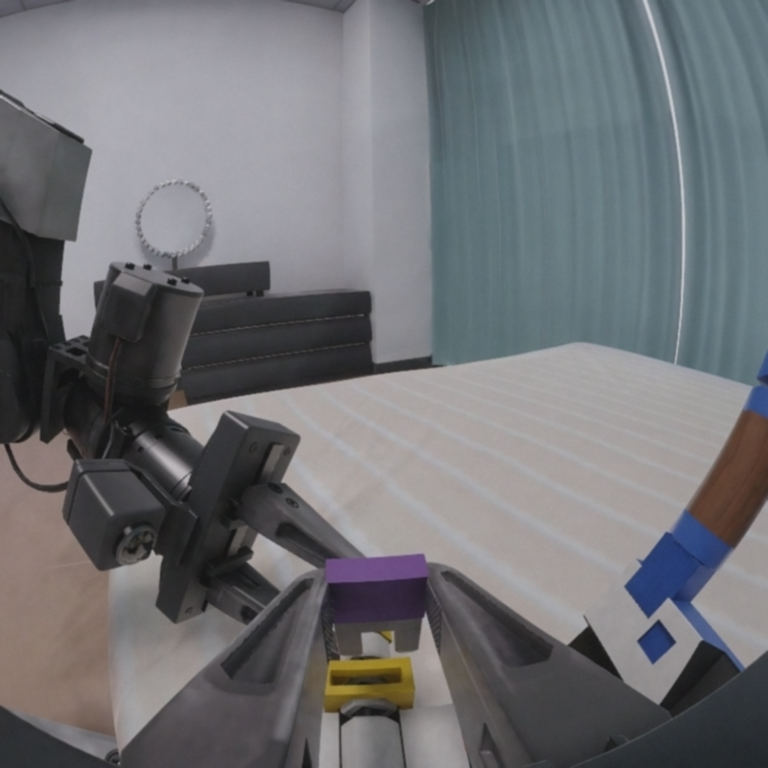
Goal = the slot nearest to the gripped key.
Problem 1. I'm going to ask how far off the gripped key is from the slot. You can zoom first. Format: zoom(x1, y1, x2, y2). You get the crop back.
zoom(280, 500, 520, 740)
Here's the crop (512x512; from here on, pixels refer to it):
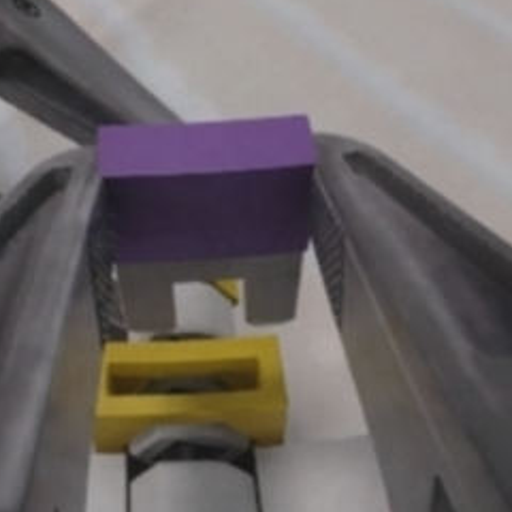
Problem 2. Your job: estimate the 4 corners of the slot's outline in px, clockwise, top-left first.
(107, 363), (258, 357), (263, 388), (106, 395)
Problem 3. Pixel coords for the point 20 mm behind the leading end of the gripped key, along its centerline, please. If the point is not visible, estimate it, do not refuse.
(208, 255)
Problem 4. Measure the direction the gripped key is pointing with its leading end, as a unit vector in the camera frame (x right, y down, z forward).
[0.00, 0.94, 0.35]
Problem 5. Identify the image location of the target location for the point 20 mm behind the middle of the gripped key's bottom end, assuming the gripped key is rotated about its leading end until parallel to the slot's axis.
(207, 247)
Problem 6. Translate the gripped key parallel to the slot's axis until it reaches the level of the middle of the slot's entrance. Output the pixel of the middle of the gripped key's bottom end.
(212, 379)
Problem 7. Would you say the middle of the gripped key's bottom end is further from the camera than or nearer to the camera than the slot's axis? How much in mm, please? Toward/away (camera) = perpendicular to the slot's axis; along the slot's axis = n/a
nearer, 1 mm
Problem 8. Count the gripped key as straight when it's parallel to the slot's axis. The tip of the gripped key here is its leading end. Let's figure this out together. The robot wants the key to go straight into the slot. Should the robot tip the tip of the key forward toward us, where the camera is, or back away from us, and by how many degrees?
Forward toward us, 4 degrees.
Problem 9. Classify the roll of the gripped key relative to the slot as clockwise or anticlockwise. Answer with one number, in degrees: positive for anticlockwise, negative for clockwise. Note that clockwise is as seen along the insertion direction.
+1
